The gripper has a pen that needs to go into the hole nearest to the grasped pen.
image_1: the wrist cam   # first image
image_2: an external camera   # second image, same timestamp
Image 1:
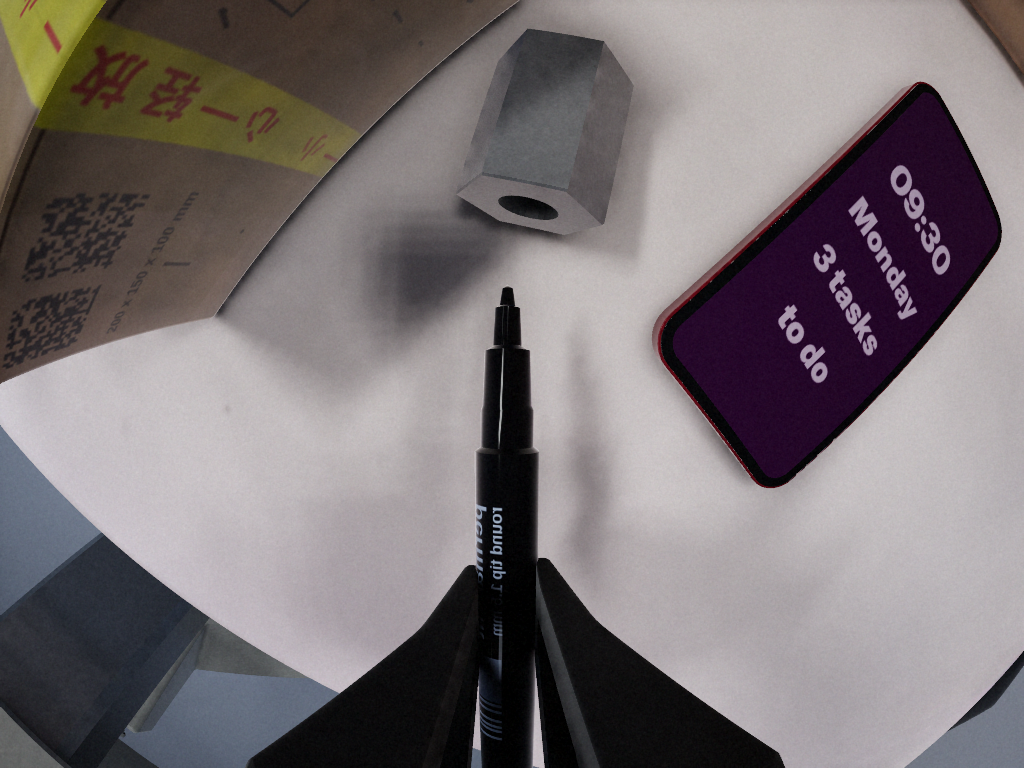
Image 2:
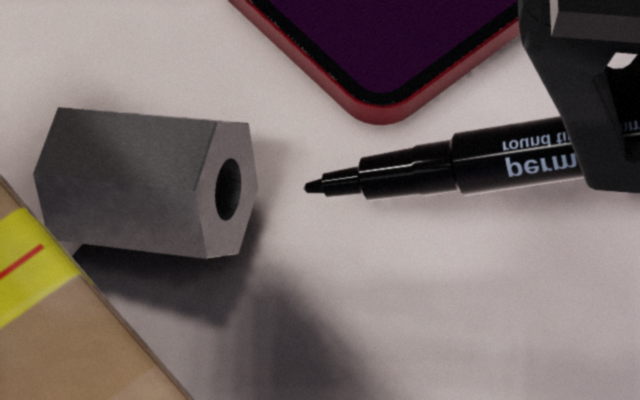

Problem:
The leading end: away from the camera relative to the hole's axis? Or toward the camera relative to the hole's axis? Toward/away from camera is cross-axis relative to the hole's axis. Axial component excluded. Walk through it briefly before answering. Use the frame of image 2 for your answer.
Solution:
Image 2: leading end at (303, 188), hole at (228, 189)
Image 1: leading end at (507, 284), hole at (528, 208)
Let g be the gap along the axis, d the offset away from image 2's camera, and s the offset downward in image 2
s ≈ -1.9 mm
In image 2 it looks 16.9 mm out along the axis: 0.91 g + 0.41 d = 16.9
In image 1 it looks -0.1 mm across the axis (right is positive): 0.57 d - 0.82 s = -0.1
Solving: g = 19.9 mm, d = -2.9 mm
=> toward

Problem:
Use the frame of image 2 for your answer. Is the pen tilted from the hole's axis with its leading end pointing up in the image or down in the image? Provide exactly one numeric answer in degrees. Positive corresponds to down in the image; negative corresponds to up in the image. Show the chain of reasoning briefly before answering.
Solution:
Leading end at (303, 188)
50 mm back along its center line: (517, 155)
If it were straight, that would be at (515, 210)
The difference has a component of 55.8 px up in the image
At about 4.57 px/mm, that's 55.8 / 4.57 = 12.2 mm
Its rear end leans asin(12.2 / 50) = 14° that way, so its leading end points down in the image
=> +14

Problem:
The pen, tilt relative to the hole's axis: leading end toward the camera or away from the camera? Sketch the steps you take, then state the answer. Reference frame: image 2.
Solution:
If it were straight, the pen would be seen about 69° from end-on
It's seen about 73° from end-on
Its rear end leans 73 - 69 = 4° away from the camera, so its leading end points toward the camera
=> toward
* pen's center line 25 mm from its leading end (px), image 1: (507, 396)
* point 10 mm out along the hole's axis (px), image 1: (517, 246)
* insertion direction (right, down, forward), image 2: [-0.93, -0.10, 0.35]
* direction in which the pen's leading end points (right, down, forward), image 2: [-0.95, 0.15, 0.28]
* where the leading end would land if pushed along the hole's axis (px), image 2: (224, 180)
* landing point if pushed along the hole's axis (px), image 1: (528, 203)

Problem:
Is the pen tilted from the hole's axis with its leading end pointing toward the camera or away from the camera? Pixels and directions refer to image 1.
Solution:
away
